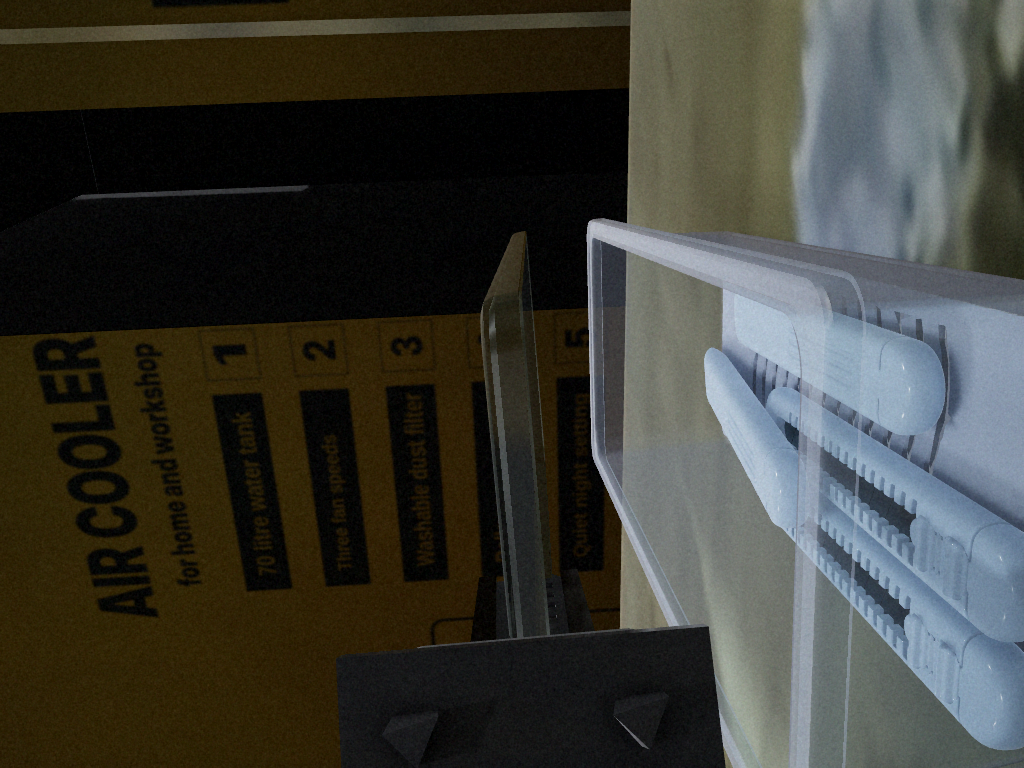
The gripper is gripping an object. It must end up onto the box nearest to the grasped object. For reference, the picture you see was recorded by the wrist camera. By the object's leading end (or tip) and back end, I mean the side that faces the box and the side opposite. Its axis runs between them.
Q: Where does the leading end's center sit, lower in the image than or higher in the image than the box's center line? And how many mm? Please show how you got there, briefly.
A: Leading end at x=539, y=420, box at x=645, y=416
Gap along the axis ≈ 35.7 mm
Pushed straight on, it lands at x=645, y=414
Its miss has a component of 2.3 px up in the image
Scale that way ≈ 2.98 px/mm
Offset = 2.3 / 2.98 = 0.8 mm
Answer: 0.8 mm higher

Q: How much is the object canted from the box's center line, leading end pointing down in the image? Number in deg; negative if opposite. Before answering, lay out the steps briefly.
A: Leading end at x=539, y=420
10 mm back along its center line: x=509, y=422
If it were straight, that would be at x=509, y=421
The difference has a component of 0.8 px down in the image
At about 2.98 px/mm, that's 0.8 / 2.98 = 0.3 mm
Its back end leans asin(0.3 / 10) = 2° that way, so its leading end points up in the image
Answer: -2

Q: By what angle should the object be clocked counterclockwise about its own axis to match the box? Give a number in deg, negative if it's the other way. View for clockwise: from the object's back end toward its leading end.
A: -1

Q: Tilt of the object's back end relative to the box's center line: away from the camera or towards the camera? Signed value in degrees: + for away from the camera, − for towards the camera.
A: 4

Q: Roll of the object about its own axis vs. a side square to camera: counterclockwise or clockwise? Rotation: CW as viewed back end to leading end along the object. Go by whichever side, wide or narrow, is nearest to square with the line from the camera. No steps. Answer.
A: Clockwise

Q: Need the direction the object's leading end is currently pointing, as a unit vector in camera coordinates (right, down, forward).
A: [1.00, -0.08, -0.04]

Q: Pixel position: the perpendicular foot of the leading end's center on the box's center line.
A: x=539, y=422

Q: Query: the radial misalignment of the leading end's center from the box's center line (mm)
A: 1.4
